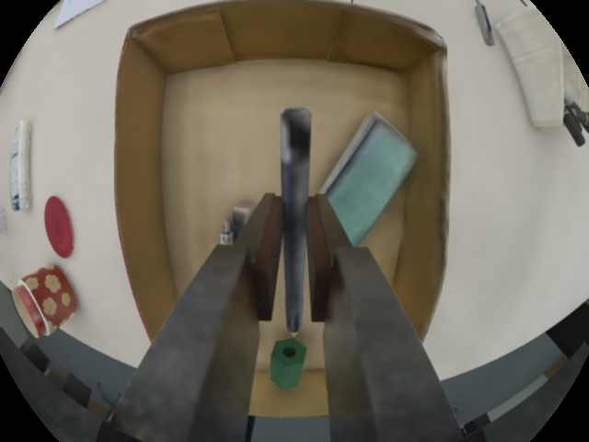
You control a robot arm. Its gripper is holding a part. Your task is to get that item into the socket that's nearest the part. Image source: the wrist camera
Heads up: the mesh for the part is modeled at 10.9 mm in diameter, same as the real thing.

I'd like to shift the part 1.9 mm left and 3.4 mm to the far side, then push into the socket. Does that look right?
Not yet. Swing the part's rear end 3° right and 15° to the far side, pivoting on its leading end. Then make that move, and guide it straight in.
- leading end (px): (293, 336)
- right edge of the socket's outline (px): (295, 352)
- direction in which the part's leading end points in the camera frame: [0.00, 0.78, 0.62]
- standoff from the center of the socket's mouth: 29.5 mm
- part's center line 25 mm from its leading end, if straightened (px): (296, 316)
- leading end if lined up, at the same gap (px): (291, 332)
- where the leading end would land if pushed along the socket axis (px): (291, 355)
